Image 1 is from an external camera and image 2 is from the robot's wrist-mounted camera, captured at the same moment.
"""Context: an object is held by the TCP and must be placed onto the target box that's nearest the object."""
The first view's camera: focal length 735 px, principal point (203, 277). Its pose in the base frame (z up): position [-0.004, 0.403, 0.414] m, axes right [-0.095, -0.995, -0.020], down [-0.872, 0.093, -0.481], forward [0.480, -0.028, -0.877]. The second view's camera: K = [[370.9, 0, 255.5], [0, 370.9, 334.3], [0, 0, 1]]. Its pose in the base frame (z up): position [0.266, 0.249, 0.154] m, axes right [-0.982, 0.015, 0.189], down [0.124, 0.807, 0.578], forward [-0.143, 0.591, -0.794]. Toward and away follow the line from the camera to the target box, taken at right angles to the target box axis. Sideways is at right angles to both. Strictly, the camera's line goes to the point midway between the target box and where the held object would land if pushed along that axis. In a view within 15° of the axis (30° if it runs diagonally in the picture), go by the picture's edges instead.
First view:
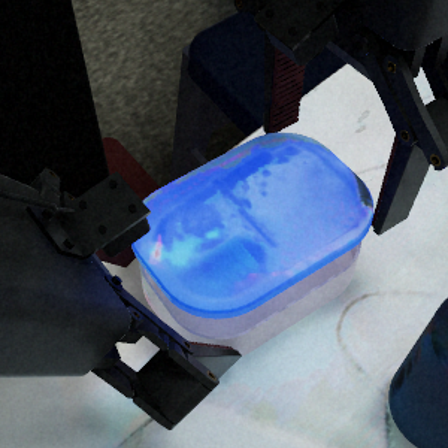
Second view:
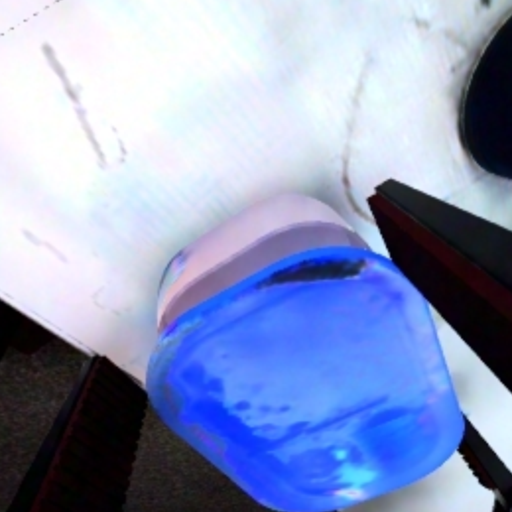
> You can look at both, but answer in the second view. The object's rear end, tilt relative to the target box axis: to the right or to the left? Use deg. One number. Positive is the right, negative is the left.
-5
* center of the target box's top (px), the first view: (250, 244)
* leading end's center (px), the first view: (251, 221)
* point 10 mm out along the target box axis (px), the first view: (251, 236)
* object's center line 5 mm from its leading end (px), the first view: (251, 215)
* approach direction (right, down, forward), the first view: [0.02, 0.48, 0.88]
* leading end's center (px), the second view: (320, 411)
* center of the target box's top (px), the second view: (304, 370)
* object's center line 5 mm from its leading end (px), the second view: (323, 421)
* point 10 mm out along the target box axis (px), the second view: (310, 385)
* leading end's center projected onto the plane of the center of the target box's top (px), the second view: (302, 370)
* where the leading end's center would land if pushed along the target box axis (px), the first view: (250, 243)
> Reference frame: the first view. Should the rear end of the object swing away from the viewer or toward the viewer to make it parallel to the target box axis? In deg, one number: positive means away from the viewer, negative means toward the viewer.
-5
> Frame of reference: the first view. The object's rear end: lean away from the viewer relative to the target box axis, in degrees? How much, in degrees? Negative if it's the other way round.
5
